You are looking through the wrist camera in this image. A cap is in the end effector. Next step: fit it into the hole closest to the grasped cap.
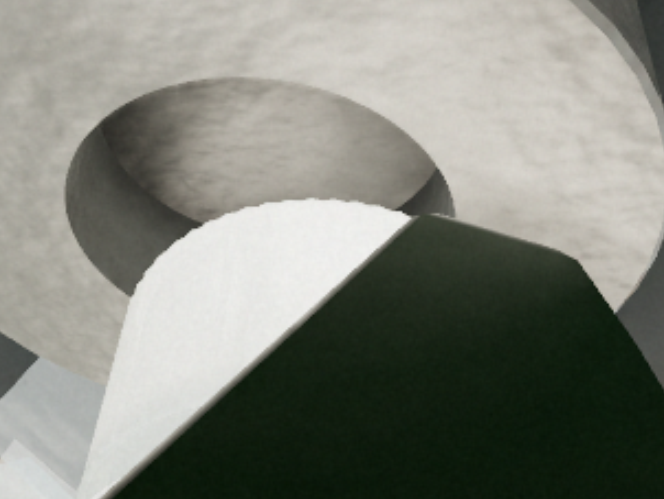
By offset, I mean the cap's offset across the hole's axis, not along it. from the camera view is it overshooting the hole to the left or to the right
to the right

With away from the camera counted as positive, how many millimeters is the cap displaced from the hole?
2.3 mm

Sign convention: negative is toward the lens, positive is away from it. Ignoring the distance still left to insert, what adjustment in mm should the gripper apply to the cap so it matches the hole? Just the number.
-2.3

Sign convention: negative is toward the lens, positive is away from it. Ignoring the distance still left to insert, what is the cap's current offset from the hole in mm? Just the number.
2.3

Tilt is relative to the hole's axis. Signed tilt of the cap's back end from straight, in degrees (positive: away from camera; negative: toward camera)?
-6.4°
